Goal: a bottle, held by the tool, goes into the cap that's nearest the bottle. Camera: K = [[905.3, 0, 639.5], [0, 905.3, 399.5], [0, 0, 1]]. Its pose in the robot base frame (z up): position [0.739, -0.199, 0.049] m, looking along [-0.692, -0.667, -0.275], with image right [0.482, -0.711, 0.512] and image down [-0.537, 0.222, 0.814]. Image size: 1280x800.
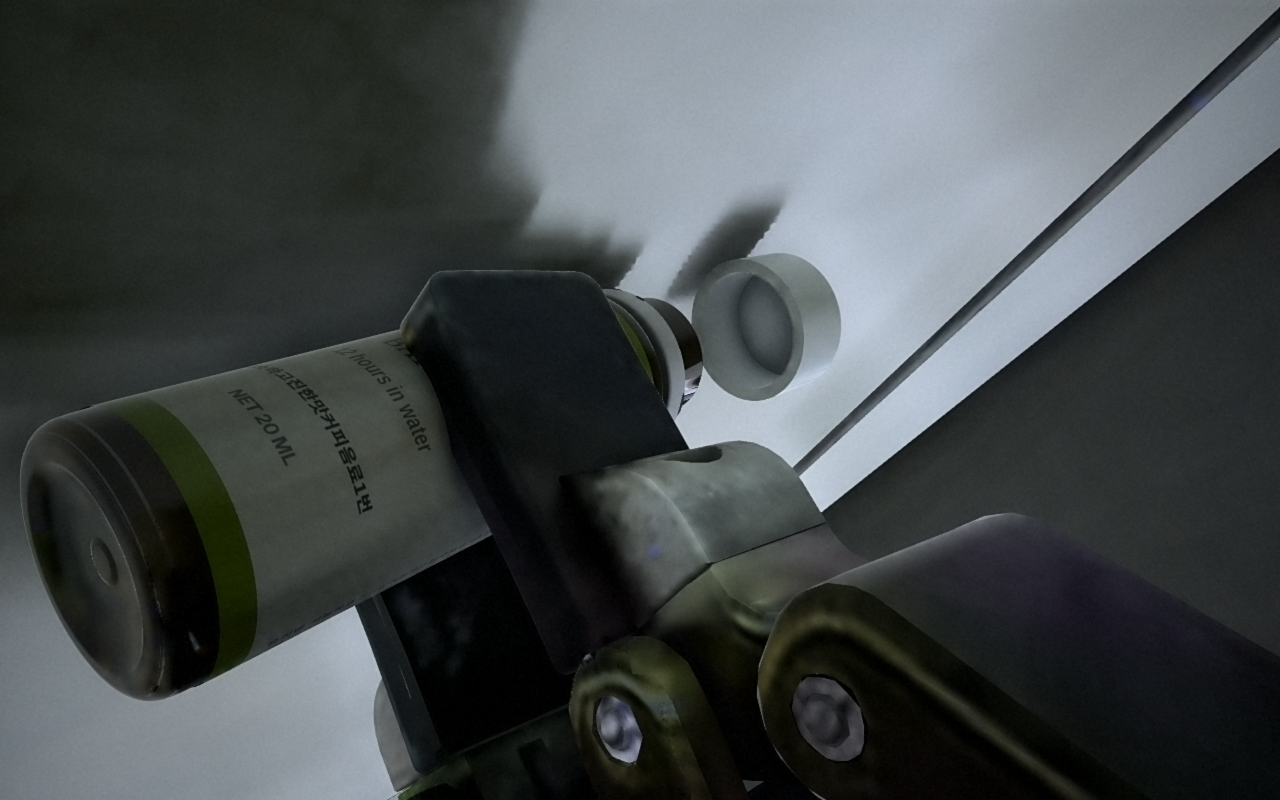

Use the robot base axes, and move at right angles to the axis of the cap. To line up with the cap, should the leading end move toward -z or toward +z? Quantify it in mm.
1.4 mm +z

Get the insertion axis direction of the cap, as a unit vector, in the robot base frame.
[0.00, -1.00, 0.00]

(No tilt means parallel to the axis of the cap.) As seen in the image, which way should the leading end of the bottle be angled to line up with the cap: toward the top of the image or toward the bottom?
bottom

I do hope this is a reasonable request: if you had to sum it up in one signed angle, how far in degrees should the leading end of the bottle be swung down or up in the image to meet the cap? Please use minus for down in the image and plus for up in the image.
-3°

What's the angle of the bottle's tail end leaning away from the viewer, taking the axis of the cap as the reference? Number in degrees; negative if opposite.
-8

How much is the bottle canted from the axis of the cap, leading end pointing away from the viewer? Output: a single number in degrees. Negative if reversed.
8

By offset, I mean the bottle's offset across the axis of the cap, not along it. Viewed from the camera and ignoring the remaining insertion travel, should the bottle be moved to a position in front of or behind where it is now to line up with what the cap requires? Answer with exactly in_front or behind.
in_front

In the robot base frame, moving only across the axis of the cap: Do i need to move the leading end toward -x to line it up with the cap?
no

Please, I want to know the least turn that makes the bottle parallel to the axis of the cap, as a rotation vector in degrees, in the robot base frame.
[-7, 0, 6]

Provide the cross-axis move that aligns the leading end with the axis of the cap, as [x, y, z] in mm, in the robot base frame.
[2.8, 0.0, 1.4]
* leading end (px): (655, 354)
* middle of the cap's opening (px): (744, 331)
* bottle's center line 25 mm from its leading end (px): (534, 400)
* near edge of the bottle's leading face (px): (701, 341)
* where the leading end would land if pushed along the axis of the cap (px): (729, 334)
